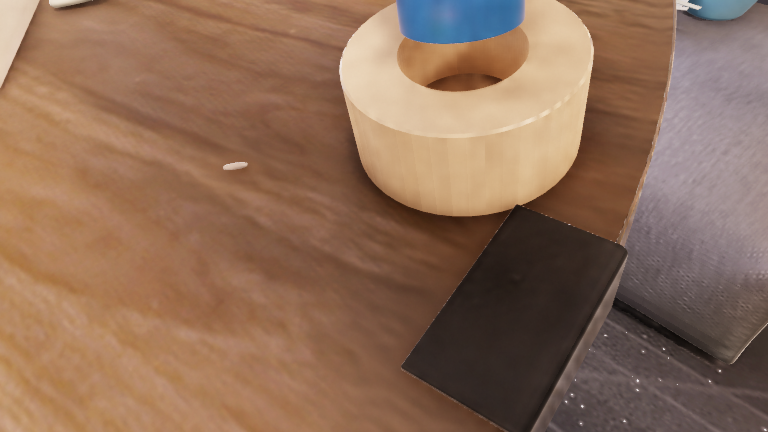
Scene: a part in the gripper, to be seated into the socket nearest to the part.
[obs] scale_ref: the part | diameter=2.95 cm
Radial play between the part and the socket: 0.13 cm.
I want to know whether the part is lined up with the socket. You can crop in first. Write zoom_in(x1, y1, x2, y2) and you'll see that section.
zoom_in(340, 0, 550, 210)
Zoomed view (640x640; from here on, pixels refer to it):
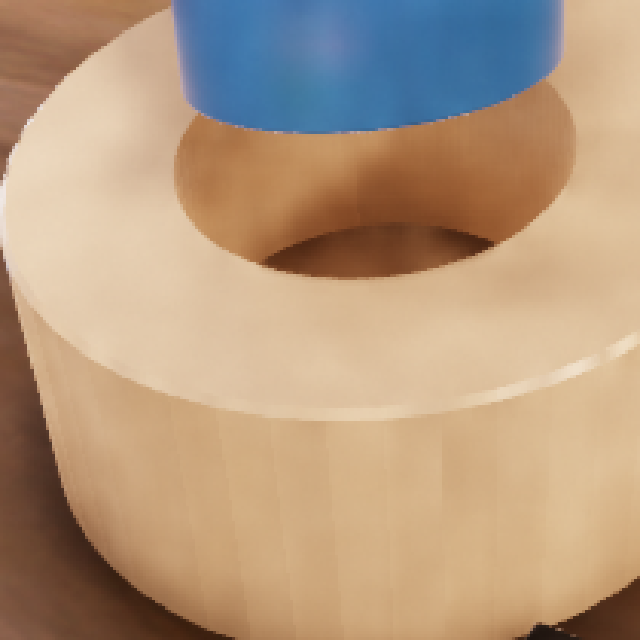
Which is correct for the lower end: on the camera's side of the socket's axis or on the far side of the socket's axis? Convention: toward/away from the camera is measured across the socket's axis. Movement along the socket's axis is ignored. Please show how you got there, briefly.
Lower end at [369, 67], socket at [371, 150]
Gap along the axis ≈ 6.4 mm
Pushed straight in, it lands at [372, 137]
Its miss has a component of 12.5 px away from the camera
Scale that way ≈ 7.38 px/mm
Offset = 12.5 / 7.38 = 1.7 mm
Answer: Far side
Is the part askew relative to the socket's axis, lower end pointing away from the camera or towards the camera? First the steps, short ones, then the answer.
If it were straight, the part would be seen about 57° from end-on
It's seen about 72° from end-on
Its tail end leans 72 - 57 = 15° away from the camera, so its lower end points towards the camera
Answer: Towards
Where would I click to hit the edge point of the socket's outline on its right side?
[576, 131]
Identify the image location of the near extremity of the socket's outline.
[377, 278]
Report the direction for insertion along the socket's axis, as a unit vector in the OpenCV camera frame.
[0.15, 0.63, 0.77]
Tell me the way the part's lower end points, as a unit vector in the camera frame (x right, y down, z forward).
[0.13, 0.81, 0.58]
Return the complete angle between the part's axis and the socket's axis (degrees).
15 degrees
